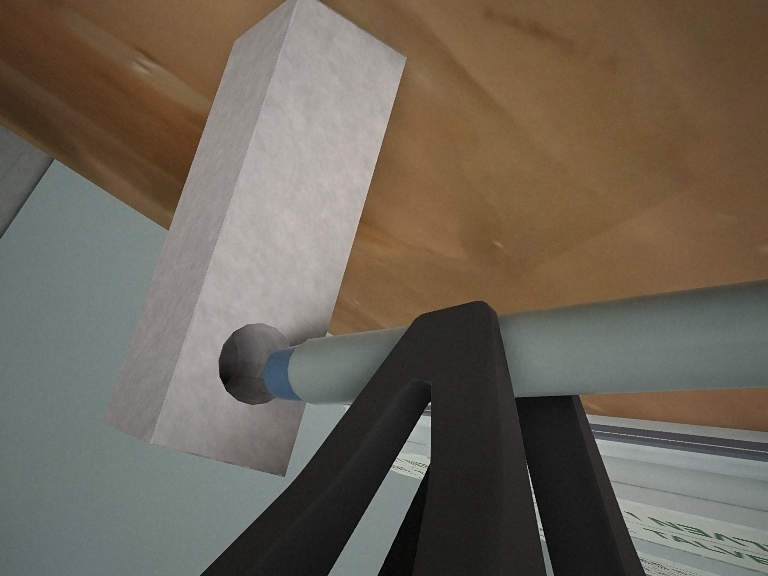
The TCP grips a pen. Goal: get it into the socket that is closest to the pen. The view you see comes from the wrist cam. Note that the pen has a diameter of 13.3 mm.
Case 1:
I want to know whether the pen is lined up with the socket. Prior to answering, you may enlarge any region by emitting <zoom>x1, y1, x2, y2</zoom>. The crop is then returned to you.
<zoom>160, 270, 390, 500</zoom>
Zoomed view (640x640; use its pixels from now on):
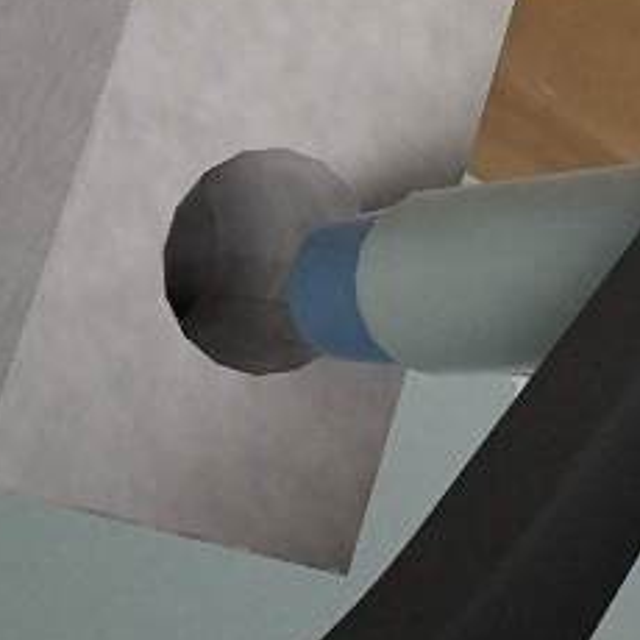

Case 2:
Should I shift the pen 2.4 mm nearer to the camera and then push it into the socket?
No. Swing the pen's tail end 7.5° toward the bottom of the picture and 10.2° nearer to the camera, pivoting on its leading end. Then make that move, and slide it straight in.

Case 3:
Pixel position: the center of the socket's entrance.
(270, 261)

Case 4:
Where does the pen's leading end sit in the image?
(345, 290)

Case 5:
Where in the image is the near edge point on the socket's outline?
(162, 247)

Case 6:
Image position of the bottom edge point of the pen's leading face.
(341, 362)

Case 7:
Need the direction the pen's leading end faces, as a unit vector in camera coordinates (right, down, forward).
[-0.70, 0.13, 0.70]

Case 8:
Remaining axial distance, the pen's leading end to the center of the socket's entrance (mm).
9.0 mm

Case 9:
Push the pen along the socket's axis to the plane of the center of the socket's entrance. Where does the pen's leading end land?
(295, 283)
